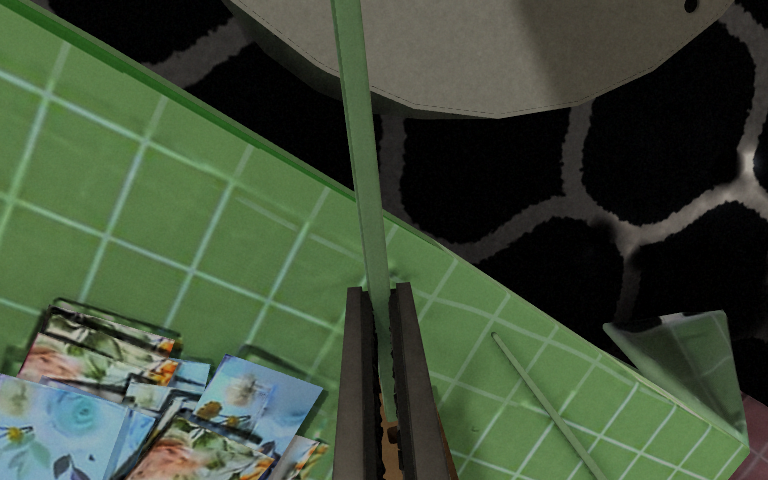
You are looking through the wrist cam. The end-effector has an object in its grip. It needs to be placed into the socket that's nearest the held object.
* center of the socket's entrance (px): (396, 434)
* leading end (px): (393, 415)
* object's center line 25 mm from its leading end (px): (390, 386)
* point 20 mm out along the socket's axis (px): (395, 418)
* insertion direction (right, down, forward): [0.05, 0.69, 0.72]
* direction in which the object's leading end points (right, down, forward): [0.06, 0.71, 0.70]
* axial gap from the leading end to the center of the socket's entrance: 0.0312 m
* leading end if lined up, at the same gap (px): (394, 408)
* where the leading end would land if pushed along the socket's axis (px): (395, 440)

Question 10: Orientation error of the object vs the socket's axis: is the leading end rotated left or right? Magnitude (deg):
0.7 degrees right

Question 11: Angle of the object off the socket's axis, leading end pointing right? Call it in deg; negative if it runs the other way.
0.7

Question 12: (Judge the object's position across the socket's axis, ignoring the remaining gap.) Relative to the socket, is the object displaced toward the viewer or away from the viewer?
Toward the viewer

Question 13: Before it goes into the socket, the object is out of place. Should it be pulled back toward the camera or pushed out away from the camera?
Pushed out

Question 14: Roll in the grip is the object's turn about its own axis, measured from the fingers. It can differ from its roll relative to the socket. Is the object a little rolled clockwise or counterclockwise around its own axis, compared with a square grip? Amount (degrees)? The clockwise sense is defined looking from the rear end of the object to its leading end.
11.3 degrees counterclockwise

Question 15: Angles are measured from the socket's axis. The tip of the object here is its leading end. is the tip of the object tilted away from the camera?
no

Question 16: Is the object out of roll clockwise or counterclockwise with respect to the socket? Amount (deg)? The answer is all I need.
2.4 degrees counterclockwise
